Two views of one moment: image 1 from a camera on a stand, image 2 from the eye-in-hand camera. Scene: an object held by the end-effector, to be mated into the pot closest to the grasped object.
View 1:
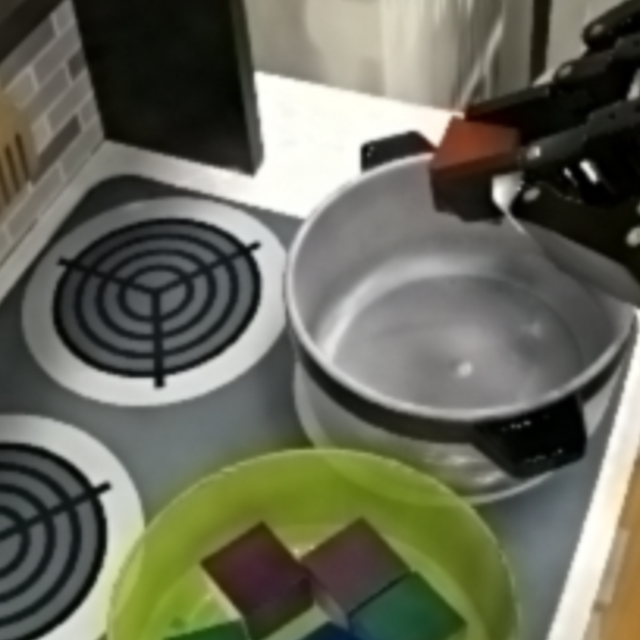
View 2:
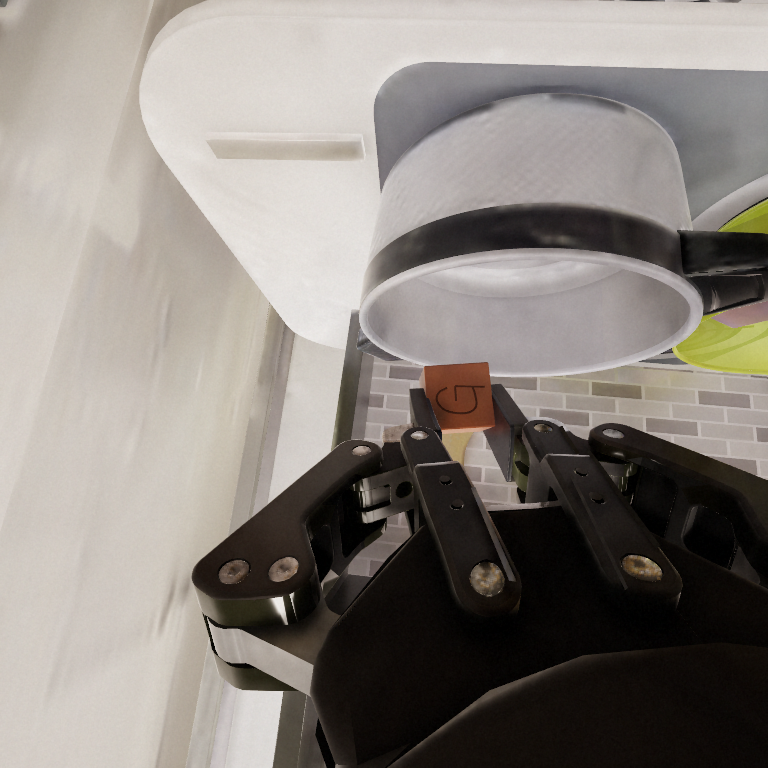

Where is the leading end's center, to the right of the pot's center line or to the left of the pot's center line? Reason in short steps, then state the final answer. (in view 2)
Leading end at (451, 370), pot at (511, 337)
Gap along the axis ≈ 15.6 mm
Pushed straight in, it lands at (453, 334)
Its miss has a component of 57.5 px left
Scale that way ≈ 2.5 px/mm
Offset = 57.5 / 2.5 = 23.0 mm
=> left

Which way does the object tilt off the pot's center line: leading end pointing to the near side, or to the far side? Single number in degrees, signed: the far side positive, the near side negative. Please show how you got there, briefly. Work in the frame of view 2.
If it were straight, the object would be seen about 74° from end-on
It's seen about 78° from end-on
Its tail end leans 78 - 74 = 4° to the far side, so its leading end points to the near side
=> -4

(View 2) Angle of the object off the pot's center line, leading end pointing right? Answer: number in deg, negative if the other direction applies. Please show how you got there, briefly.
Leading end at (451, 370)
20 mm back along its center line: (456, 419)
If it were straight, that would be at (448, 419)
The difference has a component of 7.7 px right
At about 2.56 px/mm, that's 7.7 / 2.56 = 3.0 mm
Its tail end leans asin(3.0 / 20) = 9° that way, so its leading end points left
=> -9

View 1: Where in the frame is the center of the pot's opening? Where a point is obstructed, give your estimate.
(462, 269)

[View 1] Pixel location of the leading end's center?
(478, 192)

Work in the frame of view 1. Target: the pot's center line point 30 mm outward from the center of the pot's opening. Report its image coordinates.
(464, 207)

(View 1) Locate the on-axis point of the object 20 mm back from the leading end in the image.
(474, 156)

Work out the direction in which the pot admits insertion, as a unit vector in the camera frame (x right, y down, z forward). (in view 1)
[0.08, 0.79, 0.61]

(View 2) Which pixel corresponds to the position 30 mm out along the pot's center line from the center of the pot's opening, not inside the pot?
(508, 410)

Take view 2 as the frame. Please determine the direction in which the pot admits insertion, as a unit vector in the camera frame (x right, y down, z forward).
[0.10, -0.97, 0.23]

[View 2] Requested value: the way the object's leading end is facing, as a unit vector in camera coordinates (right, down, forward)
[-0.06, -0.98, 0.19]

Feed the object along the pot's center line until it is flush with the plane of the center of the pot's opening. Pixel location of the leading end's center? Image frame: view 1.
(477, 223)
